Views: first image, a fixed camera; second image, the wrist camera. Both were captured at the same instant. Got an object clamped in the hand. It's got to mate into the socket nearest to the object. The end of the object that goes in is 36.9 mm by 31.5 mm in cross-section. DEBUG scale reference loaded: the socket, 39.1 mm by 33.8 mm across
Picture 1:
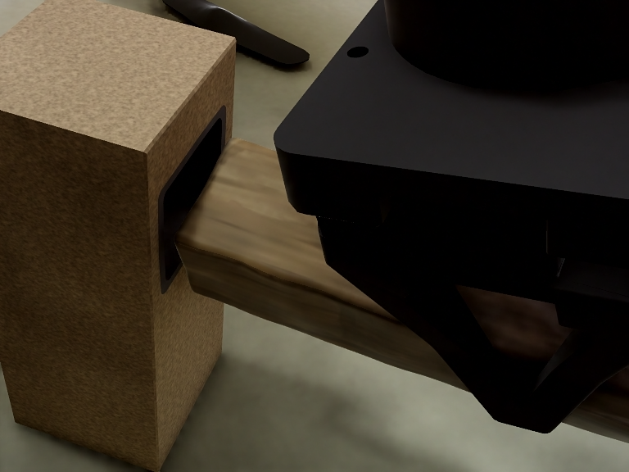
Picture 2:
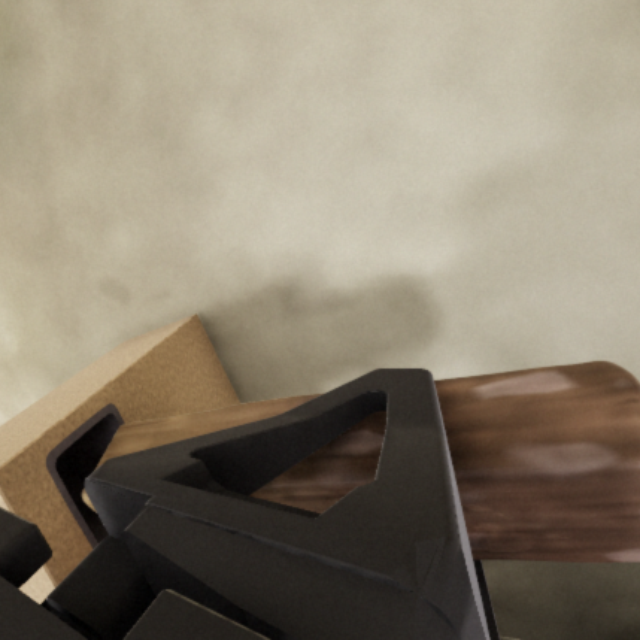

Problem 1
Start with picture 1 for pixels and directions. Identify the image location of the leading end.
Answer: (208, 214)
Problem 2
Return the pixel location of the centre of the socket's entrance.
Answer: (194, 198)
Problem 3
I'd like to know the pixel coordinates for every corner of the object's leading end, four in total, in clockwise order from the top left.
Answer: (229, 131), (241, 194), (188, 293), (168, 238)
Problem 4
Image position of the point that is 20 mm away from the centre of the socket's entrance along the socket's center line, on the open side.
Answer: (260, 218)
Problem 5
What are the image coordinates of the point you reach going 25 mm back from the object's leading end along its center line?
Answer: (292, 242)
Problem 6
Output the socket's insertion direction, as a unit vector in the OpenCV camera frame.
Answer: [-0.95, -0.28, 0.15]
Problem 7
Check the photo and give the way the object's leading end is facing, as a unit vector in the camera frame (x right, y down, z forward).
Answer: [-0.93, -0.31, 0.21]
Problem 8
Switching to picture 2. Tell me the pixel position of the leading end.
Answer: (128, 488)
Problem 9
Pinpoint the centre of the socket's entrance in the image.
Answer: (109, 480)
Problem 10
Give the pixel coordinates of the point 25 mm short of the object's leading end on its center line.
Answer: (185, 485)
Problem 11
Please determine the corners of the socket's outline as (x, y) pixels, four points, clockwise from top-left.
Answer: (51, 462), (112, 409), (157, 495), (107, 561)
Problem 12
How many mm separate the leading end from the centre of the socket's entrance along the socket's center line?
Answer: 6.3 mm
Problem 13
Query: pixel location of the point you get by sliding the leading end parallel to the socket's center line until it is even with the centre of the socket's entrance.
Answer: (115, 491)
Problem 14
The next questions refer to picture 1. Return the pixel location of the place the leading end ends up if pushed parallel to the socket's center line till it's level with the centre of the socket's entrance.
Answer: (187, 207)
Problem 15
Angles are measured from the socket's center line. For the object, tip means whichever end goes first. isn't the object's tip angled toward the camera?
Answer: no
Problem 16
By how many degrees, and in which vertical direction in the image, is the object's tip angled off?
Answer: 2° up
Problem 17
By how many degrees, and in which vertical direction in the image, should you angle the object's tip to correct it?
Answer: 2° down
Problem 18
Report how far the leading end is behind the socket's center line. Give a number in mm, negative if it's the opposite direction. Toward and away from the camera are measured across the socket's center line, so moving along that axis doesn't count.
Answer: -3.2
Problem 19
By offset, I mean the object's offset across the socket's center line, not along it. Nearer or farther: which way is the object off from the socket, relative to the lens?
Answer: Nearer
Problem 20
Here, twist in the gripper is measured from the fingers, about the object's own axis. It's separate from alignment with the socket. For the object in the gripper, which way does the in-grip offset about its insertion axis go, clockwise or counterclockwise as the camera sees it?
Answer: counterclockwise
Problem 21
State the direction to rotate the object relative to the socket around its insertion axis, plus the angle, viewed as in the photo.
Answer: clockwise, 18°
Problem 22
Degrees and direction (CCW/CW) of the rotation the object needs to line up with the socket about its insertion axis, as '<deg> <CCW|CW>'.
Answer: 18 CW
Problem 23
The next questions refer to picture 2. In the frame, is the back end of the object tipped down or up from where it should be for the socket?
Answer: down
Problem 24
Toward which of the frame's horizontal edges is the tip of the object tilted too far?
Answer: Toward the top edge
